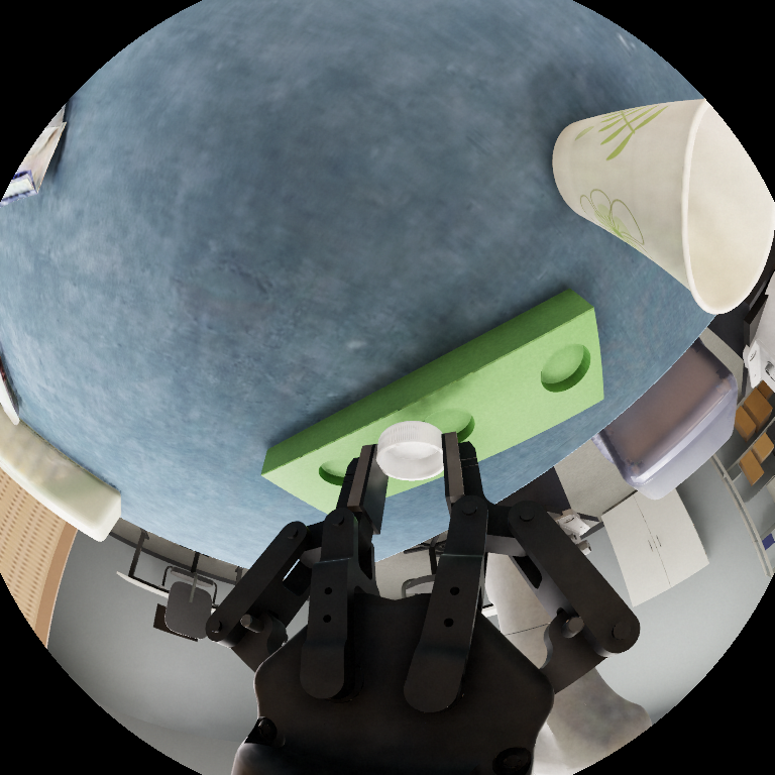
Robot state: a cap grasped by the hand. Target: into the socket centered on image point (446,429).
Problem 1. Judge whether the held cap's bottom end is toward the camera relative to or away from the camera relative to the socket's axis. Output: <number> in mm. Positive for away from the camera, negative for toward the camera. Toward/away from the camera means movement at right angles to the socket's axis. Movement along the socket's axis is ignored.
-21.2
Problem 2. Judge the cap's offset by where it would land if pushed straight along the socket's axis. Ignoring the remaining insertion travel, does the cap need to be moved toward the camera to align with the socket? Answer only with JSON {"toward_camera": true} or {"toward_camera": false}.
{"toward_camera": false}
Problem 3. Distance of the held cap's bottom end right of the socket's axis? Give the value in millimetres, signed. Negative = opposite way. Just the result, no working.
-18.7
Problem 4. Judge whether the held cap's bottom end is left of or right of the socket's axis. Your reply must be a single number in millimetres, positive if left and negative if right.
+18.7
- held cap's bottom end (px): (412, 439)
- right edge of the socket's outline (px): (474, 423)
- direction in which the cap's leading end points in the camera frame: [0.05, -0.68, 0.73]
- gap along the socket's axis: 20.1 mm
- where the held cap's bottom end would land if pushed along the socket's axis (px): (408, 410)
